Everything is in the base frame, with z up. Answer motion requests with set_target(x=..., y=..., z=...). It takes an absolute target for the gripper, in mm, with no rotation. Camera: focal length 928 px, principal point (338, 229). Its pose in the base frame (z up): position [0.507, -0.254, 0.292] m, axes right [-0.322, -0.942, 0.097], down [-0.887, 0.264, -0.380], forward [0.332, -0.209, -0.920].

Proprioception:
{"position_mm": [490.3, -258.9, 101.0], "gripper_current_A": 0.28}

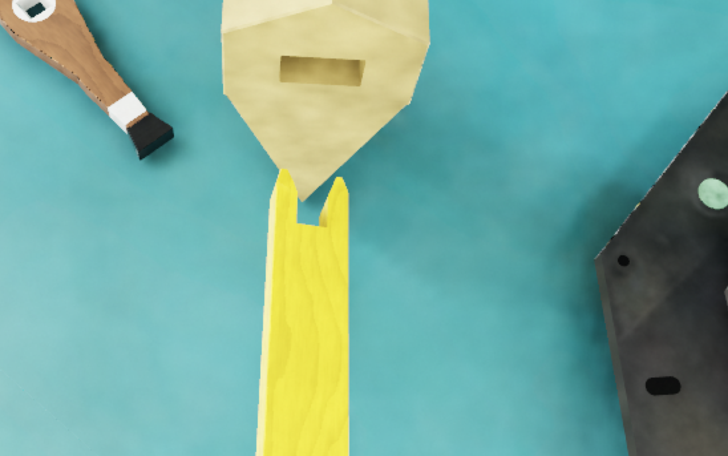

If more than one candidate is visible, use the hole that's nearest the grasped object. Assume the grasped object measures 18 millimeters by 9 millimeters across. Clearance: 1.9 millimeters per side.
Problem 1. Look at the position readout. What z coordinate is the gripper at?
101.0
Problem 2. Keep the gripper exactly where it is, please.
set_target(x=490.3, y=-258.9, z=101.0)
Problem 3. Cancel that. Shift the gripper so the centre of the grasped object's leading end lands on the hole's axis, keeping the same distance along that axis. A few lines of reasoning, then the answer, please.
Now at [490.3, -258.9, 101.0]
Move by [-0.9, -2.5, 2.4]
x: 490.3 - 0.9 = 489.4
y: -258.9 - 2.5 = -261.4
z: 101.0 + 2.4 = 103.4
So: set_target(x=489.4, y=-261.4, z=103.4)
